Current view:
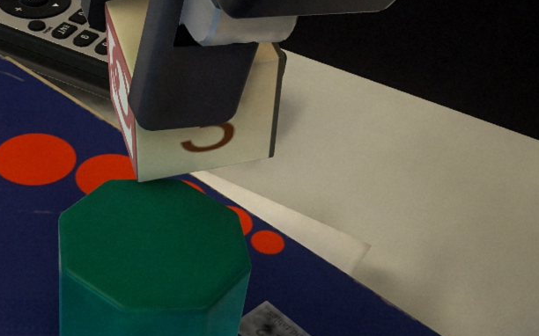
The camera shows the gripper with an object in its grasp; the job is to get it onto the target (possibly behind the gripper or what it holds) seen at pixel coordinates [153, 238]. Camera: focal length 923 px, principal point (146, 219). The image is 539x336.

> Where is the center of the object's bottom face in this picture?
(189, 126)
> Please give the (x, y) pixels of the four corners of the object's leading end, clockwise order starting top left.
(110, 97), (236, 75), (274, 158), (137, 184)
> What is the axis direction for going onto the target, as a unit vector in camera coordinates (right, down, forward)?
[-0.06, 0.73, 0.68]
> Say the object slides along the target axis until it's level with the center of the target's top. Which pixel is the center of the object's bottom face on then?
(188, 137)
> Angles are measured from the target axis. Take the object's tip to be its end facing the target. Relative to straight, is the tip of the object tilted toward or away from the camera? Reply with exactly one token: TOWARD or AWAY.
AWAY
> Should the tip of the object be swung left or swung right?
It should be swung left.
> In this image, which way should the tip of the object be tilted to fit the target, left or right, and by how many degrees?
Left, 4 degrees
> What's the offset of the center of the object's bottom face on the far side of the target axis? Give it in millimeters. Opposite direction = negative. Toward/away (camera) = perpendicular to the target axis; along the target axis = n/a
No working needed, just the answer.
34.7
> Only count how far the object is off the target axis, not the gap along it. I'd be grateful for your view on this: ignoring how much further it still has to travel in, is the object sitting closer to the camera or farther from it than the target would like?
farther
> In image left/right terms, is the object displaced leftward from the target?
No
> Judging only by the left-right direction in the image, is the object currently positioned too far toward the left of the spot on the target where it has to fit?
No
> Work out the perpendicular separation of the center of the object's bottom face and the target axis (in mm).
35.1 mm
